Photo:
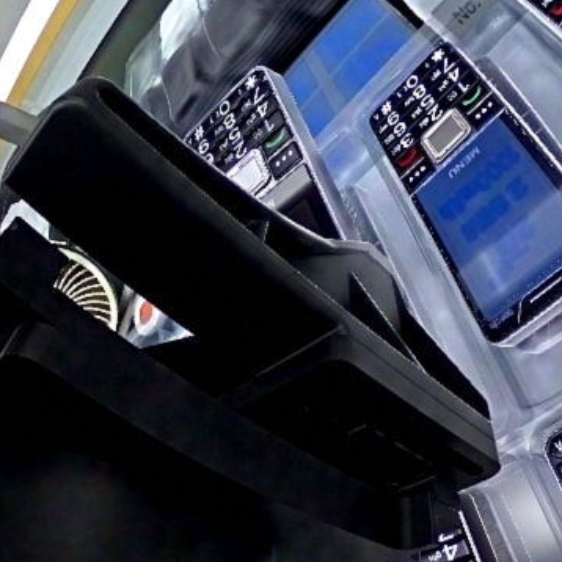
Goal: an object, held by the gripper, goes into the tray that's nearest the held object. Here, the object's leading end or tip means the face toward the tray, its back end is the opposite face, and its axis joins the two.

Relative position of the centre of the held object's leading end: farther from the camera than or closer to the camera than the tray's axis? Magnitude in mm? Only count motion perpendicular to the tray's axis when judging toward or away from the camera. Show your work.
Leading end at (289, 229), tray at (340, 307)
Gap along the axis ≈ 31.3 mm
Pushed straight in, it lands at (347, 250)
Its miss has a component of 10.2 px farther from the camera
Scale that way ≈ 1.82 px/mm
Offset = 10.2 / 1.82 = 5.6 mm
=> Farther, 5.6 mm
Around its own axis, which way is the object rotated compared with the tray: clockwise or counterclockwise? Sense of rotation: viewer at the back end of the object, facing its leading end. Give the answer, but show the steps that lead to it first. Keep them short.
Across its leading end, its midline runs from (243, 114) to (351, 377)
Matched to the tray, that would run from (237, 120) to (361, 371)
So it's rolled about 4° clockwise
=> Clockwise
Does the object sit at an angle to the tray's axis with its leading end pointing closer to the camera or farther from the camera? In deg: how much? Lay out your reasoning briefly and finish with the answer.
If it were straight, the object would be seen about 51° from end-on
It's seen about 40° from end-on
Its back end leans 51 - 40 = 11° closer to the camera, so its leading end points farther from the camera
=> Farther, 11°
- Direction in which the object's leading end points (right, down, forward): [0.62, 0.24, 0.75]
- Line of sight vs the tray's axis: 44°
